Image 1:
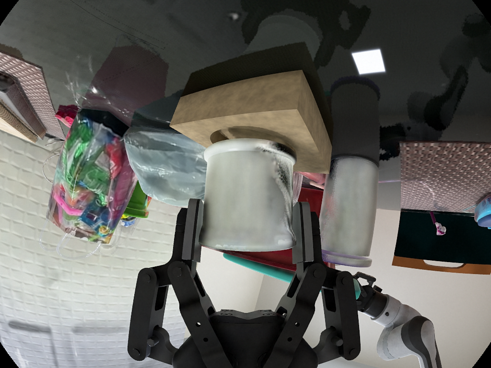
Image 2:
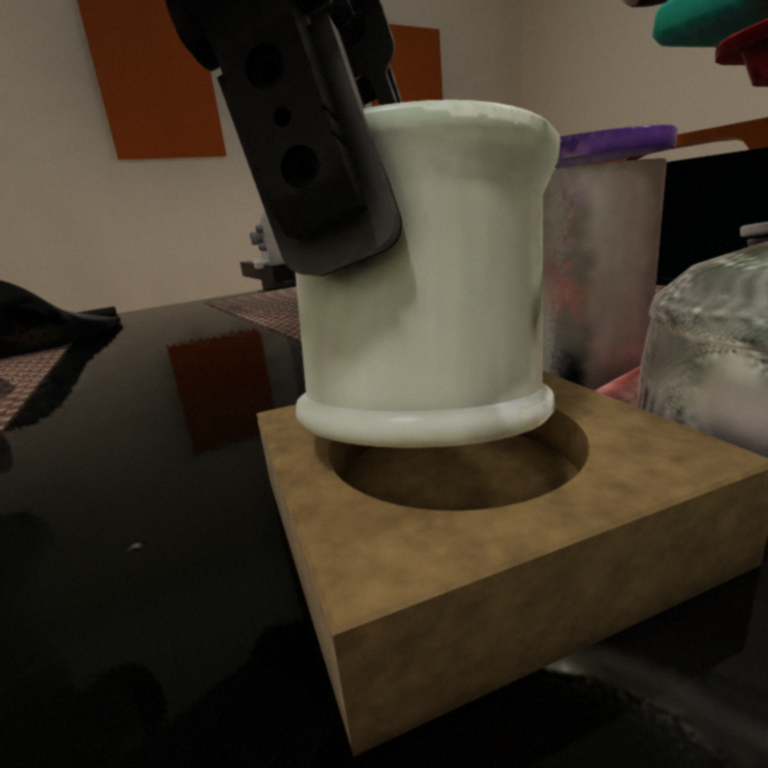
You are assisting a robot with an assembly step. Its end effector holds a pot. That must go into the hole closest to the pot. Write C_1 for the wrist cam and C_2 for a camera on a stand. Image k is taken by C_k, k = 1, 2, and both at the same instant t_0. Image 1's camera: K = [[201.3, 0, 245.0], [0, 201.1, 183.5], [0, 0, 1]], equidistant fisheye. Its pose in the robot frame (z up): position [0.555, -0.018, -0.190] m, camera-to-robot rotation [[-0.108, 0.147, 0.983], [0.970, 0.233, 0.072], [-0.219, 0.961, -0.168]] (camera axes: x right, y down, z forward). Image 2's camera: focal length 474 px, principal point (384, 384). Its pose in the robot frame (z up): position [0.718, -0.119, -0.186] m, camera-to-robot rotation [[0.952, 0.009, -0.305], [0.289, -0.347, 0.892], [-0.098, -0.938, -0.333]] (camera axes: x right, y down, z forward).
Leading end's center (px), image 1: (250, 154)
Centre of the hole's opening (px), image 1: (252, 148)
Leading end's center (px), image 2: (422, 410)
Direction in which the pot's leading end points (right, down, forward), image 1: [0.05, -0.99, 0.16]
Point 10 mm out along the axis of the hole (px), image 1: (249, 161)
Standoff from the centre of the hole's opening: 7.4 mm
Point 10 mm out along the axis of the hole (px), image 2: (450, 400)
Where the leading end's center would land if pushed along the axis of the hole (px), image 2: (424, 436)
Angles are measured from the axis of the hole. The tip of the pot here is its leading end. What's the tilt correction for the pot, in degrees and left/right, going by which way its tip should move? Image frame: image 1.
10° right
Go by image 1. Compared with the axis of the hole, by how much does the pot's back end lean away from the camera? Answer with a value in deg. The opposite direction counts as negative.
0
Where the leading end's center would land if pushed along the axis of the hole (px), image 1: (252, 145)
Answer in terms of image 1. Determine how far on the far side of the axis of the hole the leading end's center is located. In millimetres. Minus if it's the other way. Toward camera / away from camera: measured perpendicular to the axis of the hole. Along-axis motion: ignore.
-7.4
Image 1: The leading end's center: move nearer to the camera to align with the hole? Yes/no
No
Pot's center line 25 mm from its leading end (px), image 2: (418, 313)
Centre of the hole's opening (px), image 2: (452, 436)
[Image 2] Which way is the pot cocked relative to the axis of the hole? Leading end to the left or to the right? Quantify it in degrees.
2 deg left
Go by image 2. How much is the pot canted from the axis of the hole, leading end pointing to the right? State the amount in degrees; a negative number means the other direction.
-2
